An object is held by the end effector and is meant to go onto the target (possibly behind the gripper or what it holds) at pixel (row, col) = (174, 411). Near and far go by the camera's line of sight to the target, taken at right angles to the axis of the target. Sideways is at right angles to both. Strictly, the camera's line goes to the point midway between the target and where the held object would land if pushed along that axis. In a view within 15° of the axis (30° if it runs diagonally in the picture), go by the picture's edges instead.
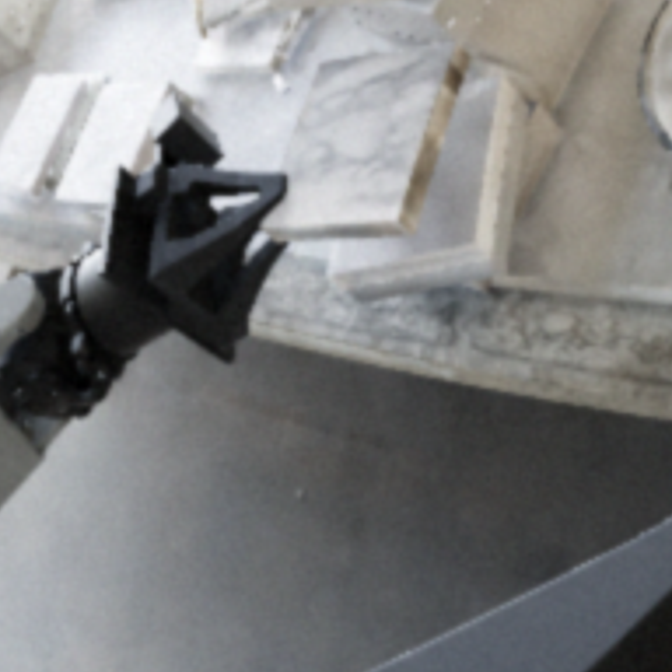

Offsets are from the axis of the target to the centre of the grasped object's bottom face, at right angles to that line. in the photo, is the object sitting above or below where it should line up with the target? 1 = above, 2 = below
2

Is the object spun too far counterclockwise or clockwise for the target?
Clockwise

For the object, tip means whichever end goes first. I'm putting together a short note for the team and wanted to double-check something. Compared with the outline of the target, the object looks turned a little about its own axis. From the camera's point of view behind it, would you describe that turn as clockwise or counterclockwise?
Clockwise

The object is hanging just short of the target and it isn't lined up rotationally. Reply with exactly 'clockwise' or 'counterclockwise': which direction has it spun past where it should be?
clockwise
